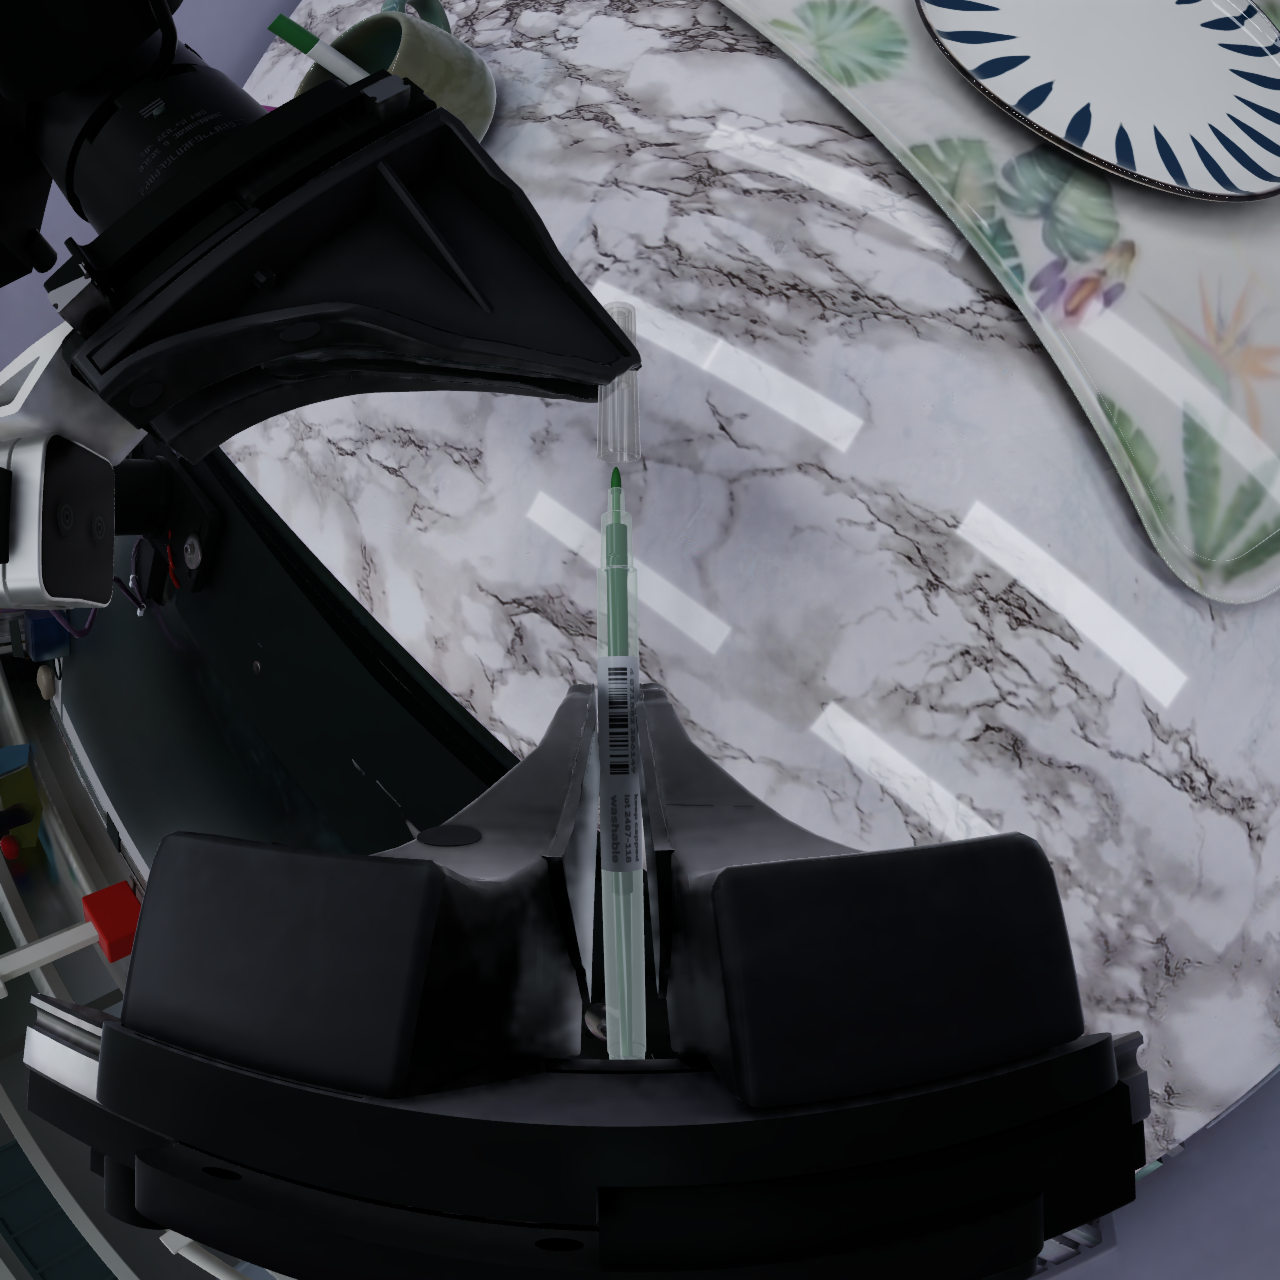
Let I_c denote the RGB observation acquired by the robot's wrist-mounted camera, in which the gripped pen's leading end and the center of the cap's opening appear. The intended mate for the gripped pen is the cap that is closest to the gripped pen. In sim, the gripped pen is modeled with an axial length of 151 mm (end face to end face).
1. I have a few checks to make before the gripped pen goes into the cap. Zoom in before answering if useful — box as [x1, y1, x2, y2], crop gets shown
[540, 430, 680, 570]
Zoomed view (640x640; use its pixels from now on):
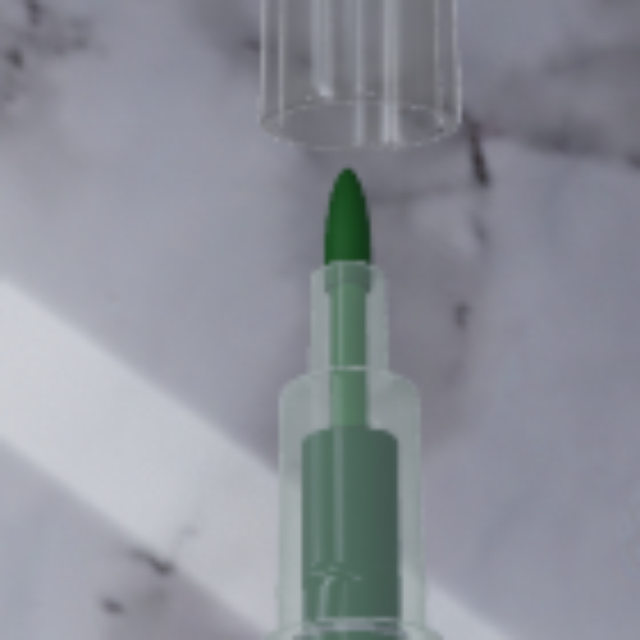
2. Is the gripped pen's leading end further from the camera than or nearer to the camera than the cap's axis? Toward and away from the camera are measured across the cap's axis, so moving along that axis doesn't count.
Further
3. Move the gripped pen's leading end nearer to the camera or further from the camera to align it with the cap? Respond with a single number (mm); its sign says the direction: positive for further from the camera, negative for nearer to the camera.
-8.0
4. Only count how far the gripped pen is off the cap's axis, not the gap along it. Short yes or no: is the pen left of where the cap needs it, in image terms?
Yes
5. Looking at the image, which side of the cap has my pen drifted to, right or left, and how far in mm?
Left, 0.7 mm
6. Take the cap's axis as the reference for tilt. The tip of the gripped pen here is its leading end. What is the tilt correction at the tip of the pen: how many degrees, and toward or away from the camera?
8° toward the camera
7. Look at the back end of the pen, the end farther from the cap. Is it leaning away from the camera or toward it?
Toward it
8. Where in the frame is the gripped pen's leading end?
[347, 167]
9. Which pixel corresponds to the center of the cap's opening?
[360, 125]
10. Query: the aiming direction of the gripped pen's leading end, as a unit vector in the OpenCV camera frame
[-0.02, -0.99, 0.14]
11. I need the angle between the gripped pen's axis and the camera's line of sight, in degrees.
67°
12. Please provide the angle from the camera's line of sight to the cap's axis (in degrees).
74°
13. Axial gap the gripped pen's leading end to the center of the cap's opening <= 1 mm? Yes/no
Yes
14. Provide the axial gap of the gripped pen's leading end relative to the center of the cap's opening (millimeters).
0.2 mm
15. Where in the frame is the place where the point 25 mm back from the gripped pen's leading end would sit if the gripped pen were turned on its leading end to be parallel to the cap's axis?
[352, 616]
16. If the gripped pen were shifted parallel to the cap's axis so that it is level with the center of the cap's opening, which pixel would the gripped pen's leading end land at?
[347, 164]
